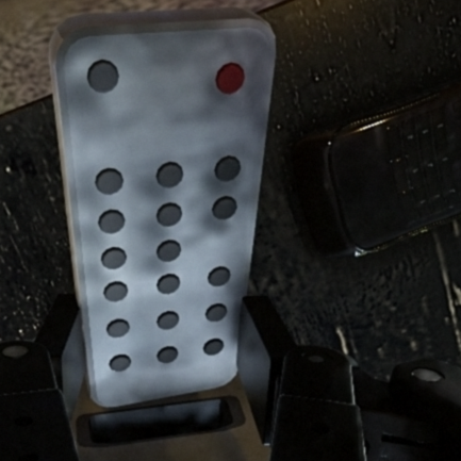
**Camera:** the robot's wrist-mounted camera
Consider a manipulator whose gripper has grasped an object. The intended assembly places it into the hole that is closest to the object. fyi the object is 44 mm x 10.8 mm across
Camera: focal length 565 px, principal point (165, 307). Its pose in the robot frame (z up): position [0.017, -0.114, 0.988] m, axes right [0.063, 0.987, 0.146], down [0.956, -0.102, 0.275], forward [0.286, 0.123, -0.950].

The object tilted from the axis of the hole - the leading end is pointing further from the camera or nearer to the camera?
Nearer

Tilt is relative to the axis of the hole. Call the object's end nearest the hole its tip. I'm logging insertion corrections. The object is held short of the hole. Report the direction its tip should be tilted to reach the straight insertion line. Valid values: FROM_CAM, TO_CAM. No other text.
FROM_CAM

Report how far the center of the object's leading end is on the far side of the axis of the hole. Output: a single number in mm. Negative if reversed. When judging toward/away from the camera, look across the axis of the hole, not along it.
0.5

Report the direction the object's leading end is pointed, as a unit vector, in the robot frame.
[0.93, -0.01, -0.37]

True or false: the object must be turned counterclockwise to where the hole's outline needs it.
False

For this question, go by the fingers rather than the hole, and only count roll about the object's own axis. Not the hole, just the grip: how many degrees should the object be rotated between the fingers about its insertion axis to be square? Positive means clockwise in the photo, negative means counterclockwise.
14°

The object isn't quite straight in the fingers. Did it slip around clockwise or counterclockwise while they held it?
It slipped around counterclockwise, 14 degrees.

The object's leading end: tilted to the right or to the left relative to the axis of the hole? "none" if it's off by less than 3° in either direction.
none

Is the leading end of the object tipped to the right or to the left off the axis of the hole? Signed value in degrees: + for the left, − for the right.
0

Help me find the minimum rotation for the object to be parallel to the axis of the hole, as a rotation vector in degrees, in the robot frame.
[0, 2, 1]

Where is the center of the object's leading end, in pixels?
(162, 387)

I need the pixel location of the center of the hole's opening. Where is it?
(161, 421)

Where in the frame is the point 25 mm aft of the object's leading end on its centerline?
(162, 322)

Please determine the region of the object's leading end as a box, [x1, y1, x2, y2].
[95, 365, 229, 411]

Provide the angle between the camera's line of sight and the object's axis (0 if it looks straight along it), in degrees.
44°

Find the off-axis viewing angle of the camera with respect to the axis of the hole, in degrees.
39°

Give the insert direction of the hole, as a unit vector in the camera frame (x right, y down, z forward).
[0.00, 0.77, 0.64]

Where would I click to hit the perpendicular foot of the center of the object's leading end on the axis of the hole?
(161, 389)
